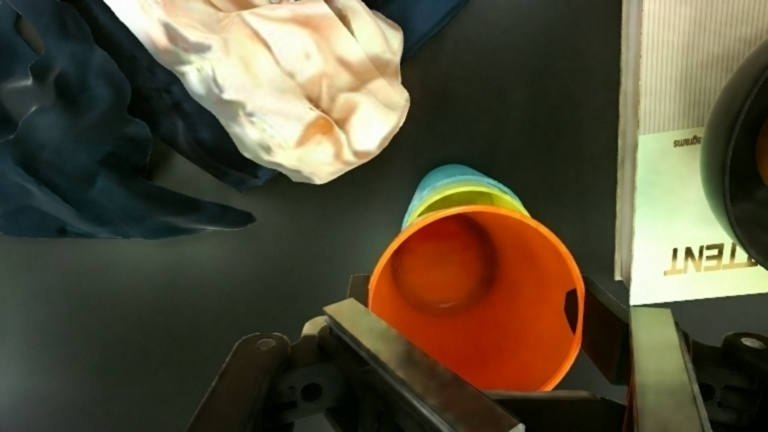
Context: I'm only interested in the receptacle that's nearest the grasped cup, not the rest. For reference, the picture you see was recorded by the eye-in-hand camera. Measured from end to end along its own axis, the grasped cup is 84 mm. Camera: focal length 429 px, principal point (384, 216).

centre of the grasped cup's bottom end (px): (442, 262)
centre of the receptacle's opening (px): (469, 253)
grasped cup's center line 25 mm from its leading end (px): (450, 273)
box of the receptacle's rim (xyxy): [403, 191, 535, 310]
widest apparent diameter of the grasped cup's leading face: 96 px
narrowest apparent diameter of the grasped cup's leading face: 93 px
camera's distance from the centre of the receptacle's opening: 24.7 cm
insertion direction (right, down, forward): [0.05, -0.33, 0.94]
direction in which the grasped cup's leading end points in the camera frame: [0.00, -0.12, 0.99]
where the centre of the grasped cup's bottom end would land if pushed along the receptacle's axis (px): (441, 254)
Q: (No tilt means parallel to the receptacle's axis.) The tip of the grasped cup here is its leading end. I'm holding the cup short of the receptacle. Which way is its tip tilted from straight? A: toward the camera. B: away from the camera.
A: B
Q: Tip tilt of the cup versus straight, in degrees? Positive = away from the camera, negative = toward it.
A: +11°
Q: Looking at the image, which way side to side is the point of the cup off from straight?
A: Left
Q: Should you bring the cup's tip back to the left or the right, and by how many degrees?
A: The right, 6°
